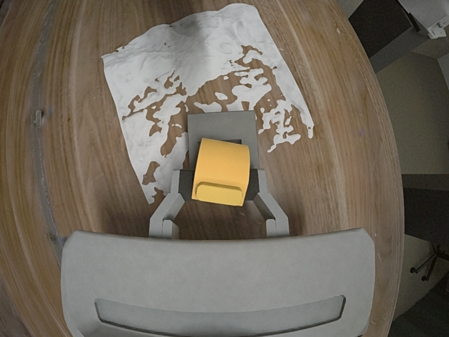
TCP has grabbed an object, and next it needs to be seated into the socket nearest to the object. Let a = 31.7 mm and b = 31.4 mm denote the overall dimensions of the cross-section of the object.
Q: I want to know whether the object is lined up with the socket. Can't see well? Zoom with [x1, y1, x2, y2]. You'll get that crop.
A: [170, 140, 270, 240]
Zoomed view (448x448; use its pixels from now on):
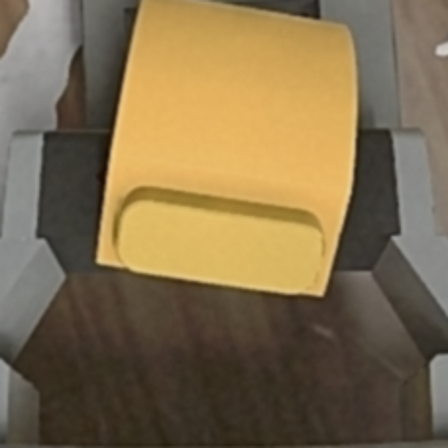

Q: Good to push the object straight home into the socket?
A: Not yet. Swing the object's rear end 23 degrees up in the image, pivoting on its leading end. Roll it 14 degrees counterclockwise, as seen from its rear end. Shift the object 0.9 mm up in the image. Then push it straight in.

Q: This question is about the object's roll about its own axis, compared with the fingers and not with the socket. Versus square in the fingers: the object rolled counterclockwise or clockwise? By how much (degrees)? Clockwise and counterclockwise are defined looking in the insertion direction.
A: 10 degrees clockwise
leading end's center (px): (227,101)
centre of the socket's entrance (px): (227,98)
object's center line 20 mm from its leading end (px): (230,151)
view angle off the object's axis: 20 degrees
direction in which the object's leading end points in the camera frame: [-0.03, -0.37, 0.93]

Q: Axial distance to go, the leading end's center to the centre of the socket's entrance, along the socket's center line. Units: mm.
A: Can't tell exactly from nearly end-on: probably 2 to 18 mm. A look from the side would settle it.
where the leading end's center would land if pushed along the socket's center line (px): (227,104)
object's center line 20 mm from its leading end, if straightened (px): (228,94)
